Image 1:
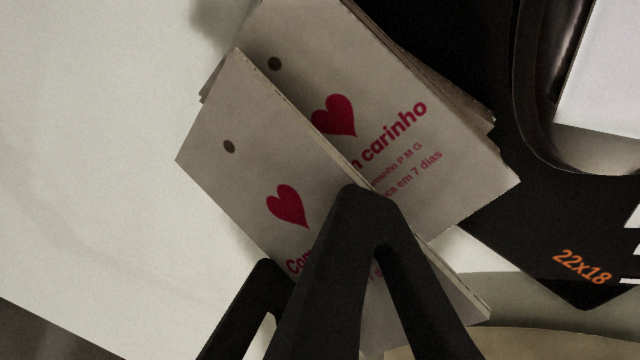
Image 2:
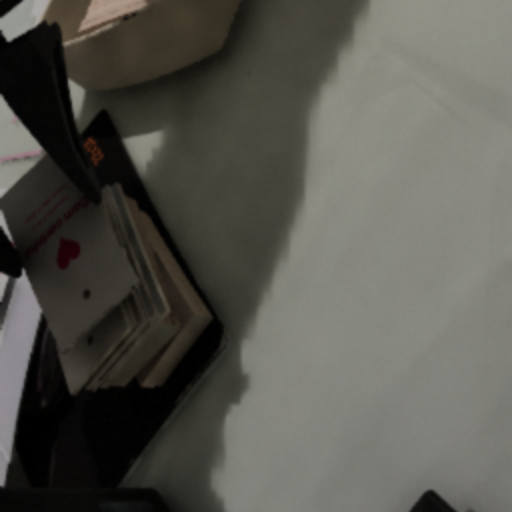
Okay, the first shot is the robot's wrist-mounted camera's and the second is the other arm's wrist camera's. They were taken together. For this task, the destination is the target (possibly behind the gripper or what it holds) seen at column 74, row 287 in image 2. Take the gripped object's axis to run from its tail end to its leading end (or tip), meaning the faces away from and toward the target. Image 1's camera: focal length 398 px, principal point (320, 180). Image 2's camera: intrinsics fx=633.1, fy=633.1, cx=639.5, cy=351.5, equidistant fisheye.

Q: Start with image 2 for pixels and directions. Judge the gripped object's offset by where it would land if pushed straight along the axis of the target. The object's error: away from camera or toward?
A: Toward the camera.
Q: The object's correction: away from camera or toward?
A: Away from the camera.
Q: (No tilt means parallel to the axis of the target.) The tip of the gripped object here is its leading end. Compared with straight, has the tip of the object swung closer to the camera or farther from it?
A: farther
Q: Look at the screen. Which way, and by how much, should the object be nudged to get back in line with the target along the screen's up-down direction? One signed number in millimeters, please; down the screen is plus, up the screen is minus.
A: +17.7 mm
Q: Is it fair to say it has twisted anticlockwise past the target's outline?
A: Yes
